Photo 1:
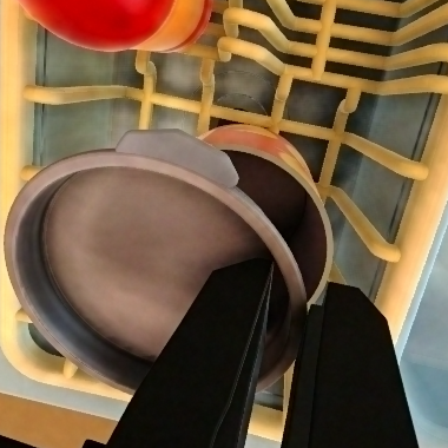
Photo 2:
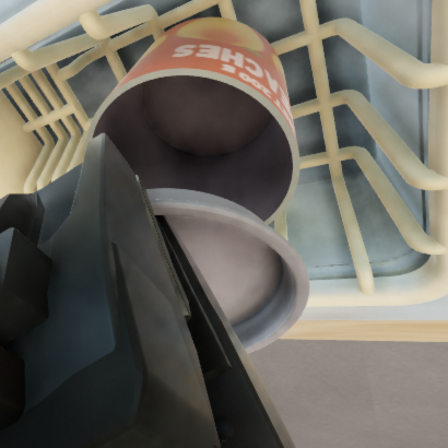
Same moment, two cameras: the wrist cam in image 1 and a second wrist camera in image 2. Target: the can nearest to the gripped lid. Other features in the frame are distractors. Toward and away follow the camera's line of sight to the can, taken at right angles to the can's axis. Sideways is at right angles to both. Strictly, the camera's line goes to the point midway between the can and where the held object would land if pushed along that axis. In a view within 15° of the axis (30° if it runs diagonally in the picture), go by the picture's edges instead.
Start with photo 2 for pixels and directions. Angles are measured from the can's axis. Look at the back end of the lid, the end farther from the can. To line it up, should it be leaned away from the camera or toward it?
Away
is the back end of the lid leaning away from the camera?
no
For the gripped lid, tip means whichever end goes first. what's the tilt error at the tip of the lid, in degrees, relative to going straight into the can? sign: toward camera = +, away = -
-3°
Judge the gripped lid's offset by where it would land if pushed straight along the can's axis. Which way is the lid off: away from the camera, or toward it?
away
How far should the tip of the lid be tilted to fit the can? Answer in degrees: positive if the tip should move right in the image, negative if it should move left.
+12°
